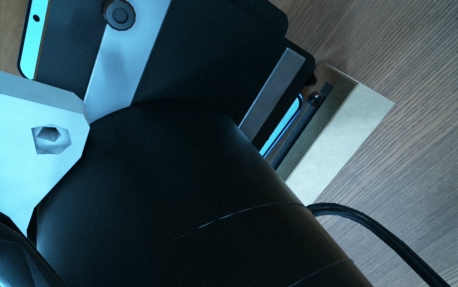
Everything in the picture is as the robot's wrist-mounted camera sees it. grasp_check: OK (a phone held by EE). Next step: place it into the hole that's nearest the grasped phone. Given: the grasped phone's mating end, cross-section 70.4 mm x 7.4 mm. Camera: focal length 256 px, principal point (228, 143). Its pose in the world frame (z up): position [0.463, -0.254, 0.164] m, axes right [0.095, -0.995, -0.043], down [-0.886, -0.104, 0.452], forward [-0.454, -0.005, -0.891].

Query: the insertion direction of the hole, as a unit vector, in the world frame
[-0.35, -0.94, 0.00]

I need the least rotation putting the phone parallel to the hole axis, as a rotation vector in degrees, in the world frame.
[-2, 1, 4]

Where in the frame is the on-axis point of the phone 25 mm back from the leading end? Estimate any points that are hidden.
(238, 125)

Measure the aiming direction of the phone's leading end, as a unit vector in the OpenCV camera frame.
[0.86, 0.45, 0.22]

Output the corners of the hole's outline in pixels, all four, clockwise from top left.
(320, 91), (326, 97), (255, 200), (254, 189)

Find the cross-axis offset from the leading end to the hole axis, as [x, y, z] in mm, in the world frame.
[5.0, -1.9, 13.0]

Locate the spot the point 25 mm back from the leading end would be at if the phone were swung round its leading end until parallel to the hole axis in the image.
(237, 127)

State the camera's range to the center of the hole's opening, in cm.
15.2 cm

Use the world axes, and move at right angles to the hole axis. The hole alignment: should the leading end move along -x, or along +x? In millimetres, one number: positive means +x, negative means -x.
5

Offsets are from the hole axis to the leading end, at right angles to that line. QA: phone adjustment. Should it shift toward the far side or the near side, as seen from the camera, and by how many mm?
Near side, 14 mm

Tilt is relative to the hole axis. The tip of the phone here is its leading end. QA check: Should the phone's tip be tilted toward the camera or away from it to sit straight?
The tip should be tilted 3° toward the camera.

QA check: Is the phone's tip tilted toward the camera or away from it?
The tip is tilted 3° away from the camera.

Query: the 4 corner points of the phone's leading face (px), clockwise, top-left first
(302, 100), (305, 105), (245, 182), (245, 176)

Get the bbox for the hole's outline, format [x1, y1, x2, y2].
[254, 91, 326, 200]

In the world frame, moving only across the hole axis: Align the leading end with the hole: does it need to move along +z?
Yes

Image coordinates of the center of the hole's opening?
(285, 149)

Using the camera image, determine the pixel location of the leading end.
(272, 144)

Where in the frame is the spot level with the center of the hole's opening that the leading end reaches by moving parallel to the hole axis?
(277, 146)

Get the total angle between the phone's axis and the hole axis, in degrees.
5
